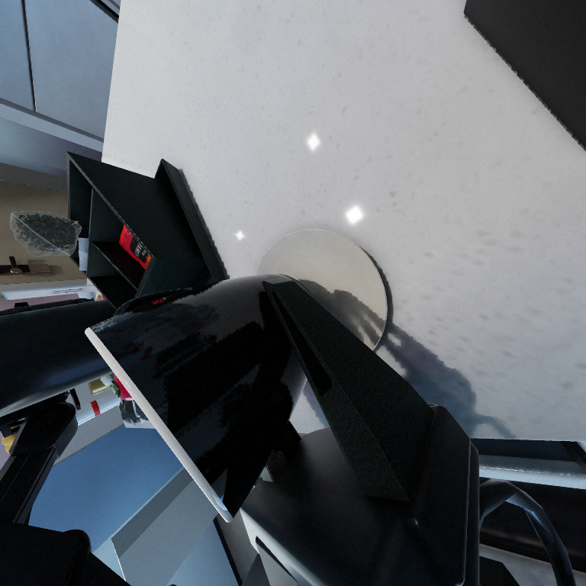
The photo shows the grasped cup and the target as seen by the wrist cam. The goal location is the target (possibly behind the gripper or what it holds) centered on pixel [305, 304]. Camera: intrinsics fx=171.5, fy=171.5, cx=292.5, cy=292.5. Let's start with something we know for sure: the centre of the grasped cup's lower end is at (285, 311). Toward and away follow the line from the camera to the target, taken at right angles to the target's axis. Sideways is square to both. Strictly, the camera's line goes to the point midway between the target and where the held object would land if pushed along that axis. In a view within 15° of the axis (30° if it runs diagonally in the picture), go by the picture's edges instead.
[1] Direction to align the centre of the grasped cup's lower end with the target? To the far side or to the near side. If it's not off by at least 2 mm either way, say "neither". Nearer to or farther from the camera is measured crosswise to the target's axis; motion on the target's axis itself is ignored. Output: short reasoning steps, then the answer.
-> Leading end at (285, 311), target at (305, 304)
Gap along the axis ≈ 13.0 mm
Pushed straight in, it lands at (293, 307)
Its miss has a component of 12.1 px to the far side
Scale that way ≈ 0.99 px/mm
Offset = 12.1 / 0.99 = 12.2 mm
Final answer: Near side
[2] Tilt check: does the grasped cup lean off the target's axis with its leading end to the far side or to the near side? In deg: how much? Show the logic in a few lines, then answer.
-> If it were straight, the grasped cup would be seen about 39° from end-on
It's seen about 48° from end-on
Its rear end leans 48 - 39 = 9° to the far side, so its leading end points to the near side
Final answer: 9° to the near side
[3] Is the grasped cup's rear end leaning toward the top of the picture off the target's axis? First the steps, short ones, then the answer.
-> Leading end at (285, 311)
50 mm back along its center line: (236, 353)
If it were straight, that would be at (234, 335)
The difference has a component of 17.0 px toward the bottom of the picture
At about 1.76 px/mm, that's 17.0 / 1.76 = 9.7 mm
Its rear end leans asin(9.7 / 50) = 11° that way, so its leading end points toward the top of the picture
Final answer: No
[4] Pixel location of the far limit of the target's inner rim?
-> (262, 324)
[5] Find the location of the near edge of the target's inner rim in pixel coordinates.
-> (372, 272)
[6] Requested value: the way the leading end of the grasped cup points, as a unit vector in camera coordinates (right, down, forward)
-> [0.54, -0.40, 0.74]
